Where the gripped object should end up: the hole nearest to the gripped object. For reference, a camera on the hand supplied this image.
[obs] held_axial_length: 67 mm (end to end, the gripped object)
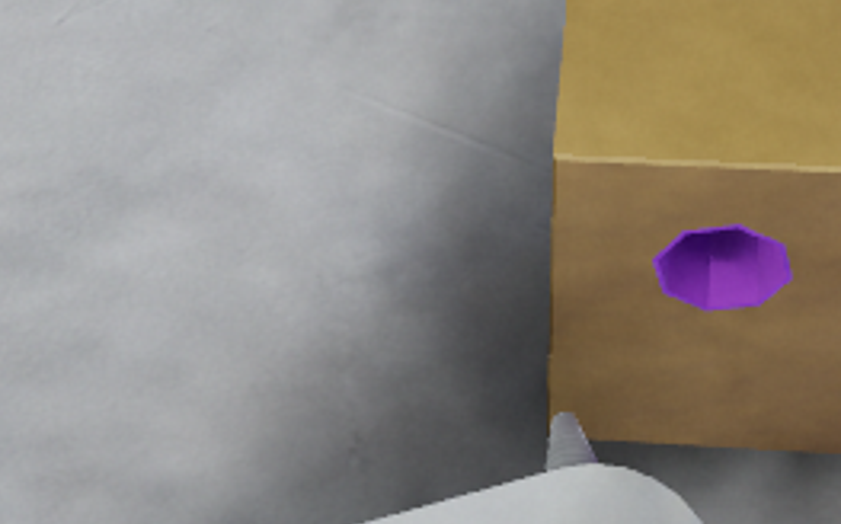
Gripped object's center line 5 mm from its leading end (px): (568, 450)
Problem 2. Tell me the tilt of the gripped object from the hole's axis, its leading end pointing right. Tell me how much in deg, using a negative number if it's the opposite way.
-11.9
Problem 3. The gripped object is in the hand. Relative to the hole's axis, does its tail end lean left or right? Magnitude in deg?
11.9° right
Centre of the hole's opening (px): (722, 269)
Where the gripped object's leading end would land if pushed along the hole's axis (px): (577, 236)
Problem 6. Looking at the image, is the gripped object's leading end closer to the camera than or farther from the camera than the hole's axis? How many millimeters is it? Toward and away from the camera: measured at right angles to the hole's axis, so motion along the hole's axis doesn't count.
5.6 mm closer
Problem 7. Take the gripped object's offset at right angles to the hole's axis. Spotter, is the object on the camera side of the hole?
Yes
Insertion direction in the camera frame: [0.11, -0.88, 0.47]
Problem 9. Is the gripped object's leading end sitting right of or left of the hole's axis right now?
Left
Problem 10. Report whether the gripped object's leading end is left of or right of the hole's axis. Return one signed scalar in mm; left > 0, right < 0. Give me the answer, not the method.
18.5
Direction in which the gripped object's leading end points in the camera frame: [-0.09, -0.85, 0.52]
